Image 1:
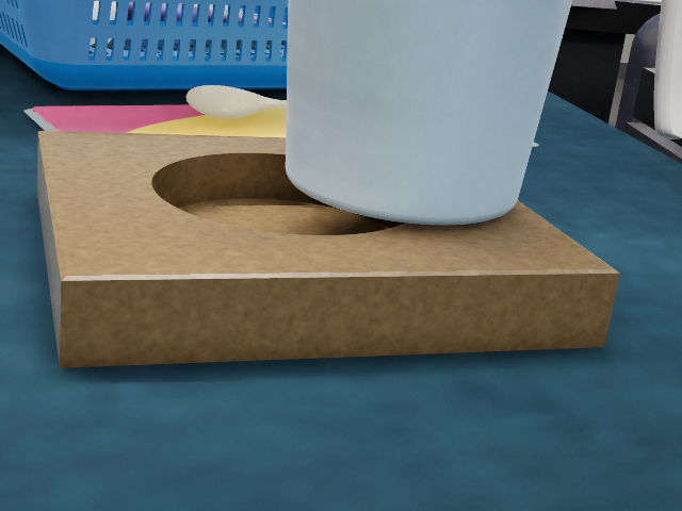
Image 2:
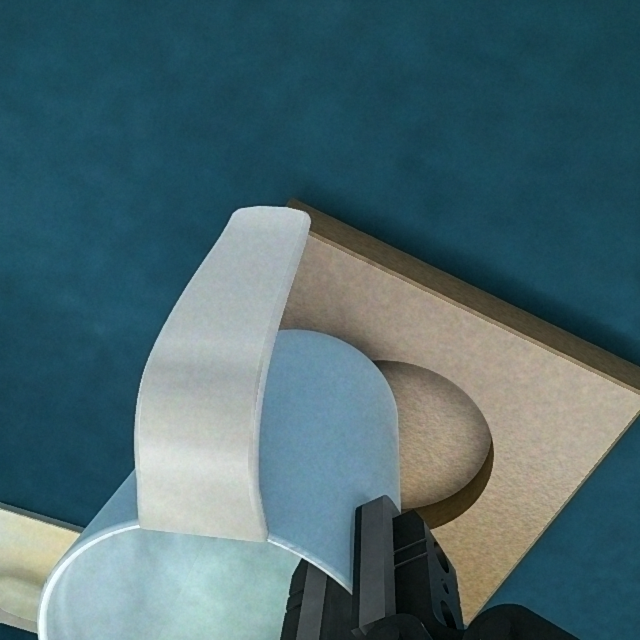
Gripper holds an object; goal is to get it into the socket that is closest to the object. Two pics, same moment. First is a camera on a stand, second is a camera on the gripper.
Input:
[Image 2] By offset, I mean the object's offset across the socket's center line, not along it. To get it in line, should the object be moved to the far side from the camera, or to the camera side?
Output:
To the far side from the camera, 8.9 mm.
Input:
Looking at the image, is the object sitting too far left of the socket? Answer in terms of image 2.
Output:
Yes
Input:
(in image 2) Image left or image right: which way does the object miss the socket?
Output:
Image left
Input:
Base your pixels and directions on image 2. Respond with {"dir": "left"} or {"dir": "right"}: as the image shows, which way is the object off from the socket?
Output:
{"dir": "left"}
